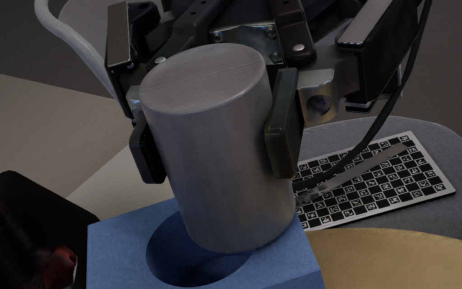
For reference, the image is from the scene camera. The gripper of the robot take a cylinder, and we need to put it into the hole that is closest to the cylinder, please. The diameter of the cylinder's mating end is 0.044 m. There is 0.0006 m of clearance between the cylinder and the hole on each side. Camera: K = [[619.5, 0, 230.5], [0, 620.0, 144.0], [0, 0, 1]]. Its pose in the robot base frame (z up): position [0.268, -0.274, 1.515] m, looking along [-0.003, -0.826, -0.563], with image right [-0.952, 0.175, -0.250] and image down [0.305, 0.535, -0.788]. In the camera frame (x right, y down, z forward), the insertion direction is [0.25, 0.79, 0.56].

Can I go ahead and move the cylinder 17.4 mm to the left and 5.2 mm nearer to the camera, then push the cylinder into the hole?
Yes. It's already straight, so go ahead.
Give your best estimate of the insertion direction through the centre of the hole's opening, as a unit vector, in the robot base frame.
[0.00, 0.00, -1.00]
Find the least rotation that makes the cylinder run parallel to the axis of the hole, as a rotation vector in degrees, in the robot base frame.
[0, 1, 0]
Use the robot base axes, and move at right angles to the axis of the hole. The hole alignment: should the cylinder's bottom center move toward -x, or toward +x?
+x
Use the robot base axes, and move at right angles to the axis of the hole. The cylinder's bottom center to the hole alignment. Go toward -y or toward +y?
+y
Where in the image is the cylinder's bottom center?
[240, 212]
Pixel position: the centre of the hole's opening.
[201, 240]
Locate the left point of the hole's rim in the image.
[145, 261]
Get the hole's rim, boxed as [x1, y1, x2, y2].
[146, 200, 259, 286]
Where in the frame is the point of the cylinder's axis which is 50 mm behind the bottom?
[208, 104]
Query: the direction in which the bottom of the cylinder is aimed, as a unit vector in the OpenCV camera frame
[0.23, 0.79, 0.57]
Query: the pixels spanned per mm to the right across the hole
2.7
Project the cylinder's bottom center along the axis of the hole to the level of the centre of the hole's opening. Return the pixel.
[241, 216]
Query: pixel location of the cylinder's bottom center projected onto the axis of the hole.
[200, 236]
